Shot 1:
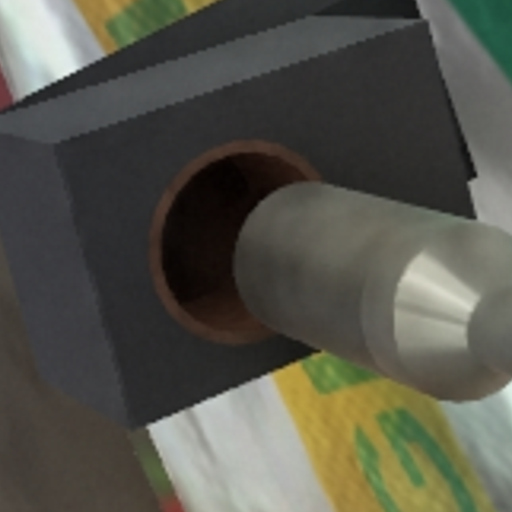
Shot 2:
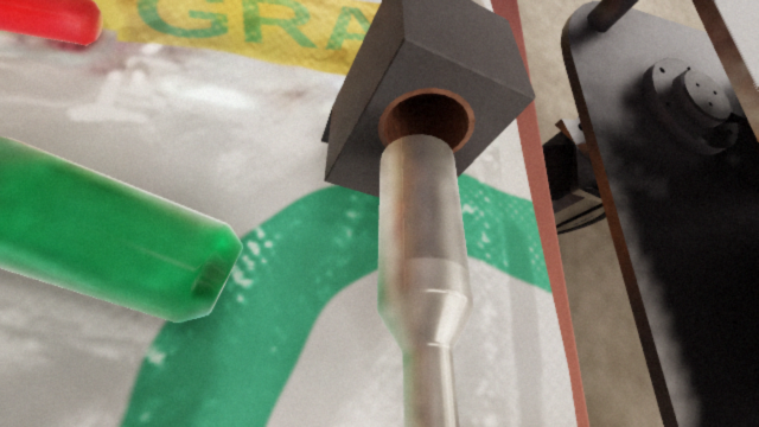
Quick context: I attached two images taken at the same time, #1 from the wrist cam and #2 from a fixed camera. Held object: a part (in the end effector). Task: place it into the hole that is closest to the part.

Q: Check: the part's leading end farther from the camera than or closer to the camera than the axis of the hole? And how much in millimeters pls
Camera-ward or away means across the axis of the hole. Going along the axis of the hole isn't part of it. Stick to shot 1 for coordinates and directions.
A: Farther, 3.0 mm
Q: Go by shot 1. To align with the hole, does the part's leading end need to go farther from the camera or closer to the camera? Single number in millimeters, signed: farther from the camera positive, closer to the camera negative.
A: -3.0
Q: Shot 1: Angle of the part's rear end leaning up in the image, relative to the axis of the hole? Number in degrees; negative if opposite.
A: -2
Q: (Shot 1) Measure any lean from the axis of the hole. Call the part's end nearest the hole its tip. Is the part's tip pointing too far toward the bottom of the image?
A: No
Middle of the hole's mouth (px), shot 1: (246, 242)
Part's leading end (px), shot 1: (303, 257)
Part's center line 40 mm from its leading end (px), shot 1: (487, 322)
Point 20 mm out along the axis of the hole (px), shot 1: (324, 264)
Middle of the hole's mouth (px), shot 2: (425, 128)
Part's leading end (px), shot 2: (416, 160)
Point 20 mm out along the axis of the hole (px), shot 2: (432, 194)
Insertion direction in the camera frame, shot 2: [0.00, -0.81, 0.58]
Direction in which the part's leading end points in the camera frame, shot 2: [0.01, -0.80, 0.60]
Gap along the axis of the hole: 9.0 mm
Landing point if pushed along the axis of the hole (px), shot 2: (415, 133)
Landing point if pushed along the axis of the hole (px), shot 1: (269, 247)
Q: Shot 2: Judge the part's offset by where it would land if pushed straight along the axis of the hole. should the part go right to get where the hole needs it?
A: yes
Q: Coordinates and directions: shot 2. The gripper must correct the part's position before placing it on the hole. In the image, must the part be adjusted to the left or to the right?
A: To the right
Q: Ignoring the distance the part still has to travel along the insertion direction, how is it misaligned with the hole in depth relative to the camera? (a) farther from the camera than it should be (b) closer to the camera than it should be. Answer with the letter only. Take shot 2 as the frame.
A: a
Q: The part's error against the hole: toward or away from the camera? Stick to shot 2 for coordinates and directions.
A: Away
